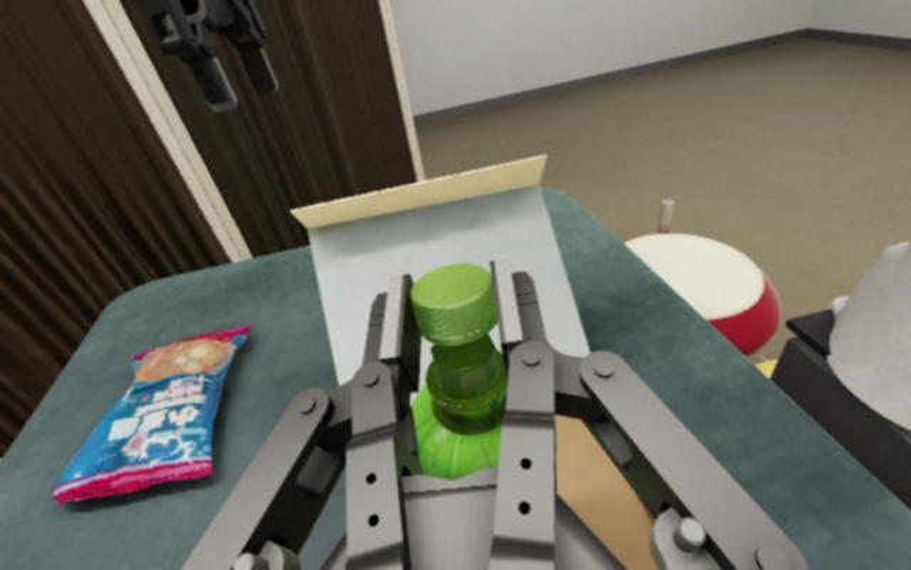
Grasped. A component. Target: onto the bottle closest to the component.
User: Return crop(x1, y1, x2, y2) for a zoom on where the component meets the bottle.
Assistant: crop(380, 250, 530, 400)
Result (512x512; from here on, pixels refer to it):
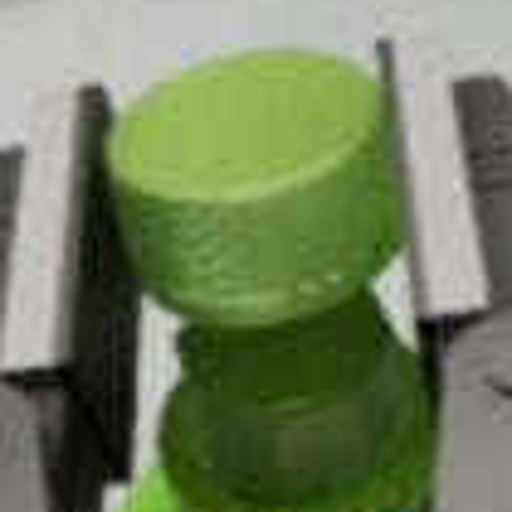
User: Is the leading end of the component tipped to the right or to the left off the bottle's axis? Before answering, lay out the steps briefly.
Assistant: Leading end at (270, 236)
10 mm back along its center line: (251, 161)
If it were straight, that would be at (256, 166)
The difference has a component of 4.1 px to the left
At about 9.59 px/mm, that's 4.1 / 9.59 = 0.4 mm
Its back end leans asin(0.4 / 10) = 2° that way, so its leading end points to the right
Final answer: right
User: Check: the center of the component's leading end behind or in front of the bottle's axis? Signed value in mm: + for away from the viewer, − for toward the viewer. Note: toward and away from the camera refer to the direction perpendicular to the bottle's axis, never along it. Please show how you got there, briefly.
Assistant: Leading end at (270, 236), bottle at (283, 336)
Gap along the axis ≈ 10.9 mm
Pushed straight on, it lands at (283, 307)
Its miss has a component of 28.3 px away from the viewer
Scale that way ≈ 6.38 px/mm
Offset = 28.3 / 6.38 = 4.4 mm
Final answer: 4.4
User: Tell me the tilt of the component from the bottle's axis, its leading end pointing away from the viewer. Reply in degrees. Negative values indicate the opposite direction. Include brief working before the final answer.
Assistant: If it were straight, the component would be seen about 48° from end-on
It's seen about 55° from end-on
Its back end leans 55 - 48 = 7° away from the viewer, so its leading end points toward the viewer
Final answer: -7
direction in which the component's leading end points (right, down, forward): [0.20, 0.84, 0.51]
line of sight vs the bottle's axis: 44 deg
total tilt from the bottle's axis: 7 deg
